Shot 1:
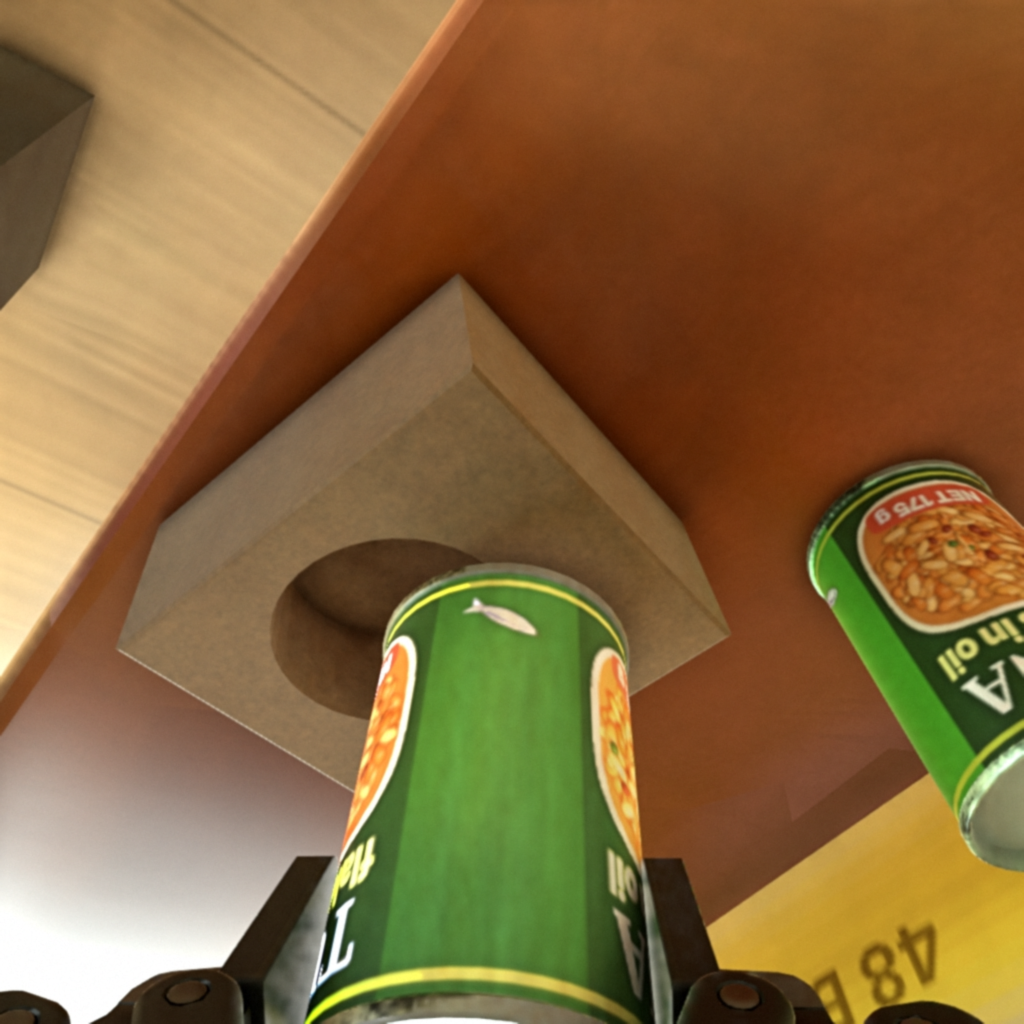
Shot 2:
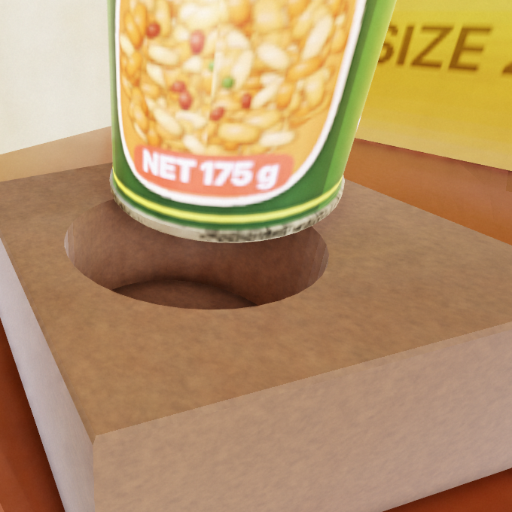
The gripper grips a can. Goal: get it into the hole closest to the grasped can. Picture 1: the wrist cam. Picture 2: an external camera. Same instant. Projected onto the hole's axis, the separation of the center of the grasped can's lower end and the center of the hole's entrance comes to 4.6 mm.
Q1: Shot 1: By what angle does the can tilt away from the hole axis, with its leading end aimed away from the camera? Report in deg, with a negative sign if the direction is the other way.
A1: 0
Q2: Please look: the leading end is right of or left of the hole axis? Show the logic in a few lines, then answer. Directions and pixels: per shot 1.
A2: Leading end at (506, 655), hole at (397, 637)
Gap along the axis ≈ 4.6 mm
Pushed straight in, it lands at (503, 640)
Its miss has a component of 105.5 px right
Scale that way ≈ 4.52 px/mm
Offset = 105.5 / 4.52 = 23.3 mm
Final answer: right
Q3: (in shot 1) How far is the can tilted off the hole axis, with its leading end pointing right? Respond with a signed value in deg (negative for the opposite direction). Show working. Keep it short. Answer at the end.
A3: Leading end at (506, 655)
50 mm back along its center line: (492, 861)
If it were straight, that would be at (535, 859)
The difference has a component of 42.9 px left
At about 5.73 px/mm, that's 42.9 / 5.73 = 7.5 mm
Its tail end leans asin(7.5 / 50) = 9° that way, so its leading end points right
Final answer: 9
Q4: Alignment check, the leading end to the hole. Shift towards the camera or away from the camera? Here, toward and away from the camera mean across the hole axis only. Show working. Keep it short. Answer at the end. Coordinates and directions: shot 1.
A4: Shot 1: leading end at (506, 655), hole at (397, 637)
Shot 2: leading end at (217, 180), hole at (186, 236)
Let g be the gap along the axis, d the offset away from shot 1's camera, and s the offset to the right in shot 1
s ≈ 23.3 mm
In shot 1 it looks 4.5 mm out along the axis: 0.69 g + 0.72 d - 0.06 s = 4.5
In shot 2 it looks 6.1 mm across the axis (right is positive): 1.0 d + 0.1 s = 6.1
Solving: g = 4.6 mm, d = 3.8 mm
Final answer: towards
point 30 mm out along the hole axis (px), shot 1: (398, 745)
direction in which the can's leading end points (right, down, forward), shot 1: [0.04, -0.59, 0.81]
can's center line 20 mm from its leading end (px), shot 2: (227, 101)
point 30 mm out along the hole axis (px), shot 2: (200, 96)
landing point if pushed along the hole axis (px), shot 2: (215, 197)
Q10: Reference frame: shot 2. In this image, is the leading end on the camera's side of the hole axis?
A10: no
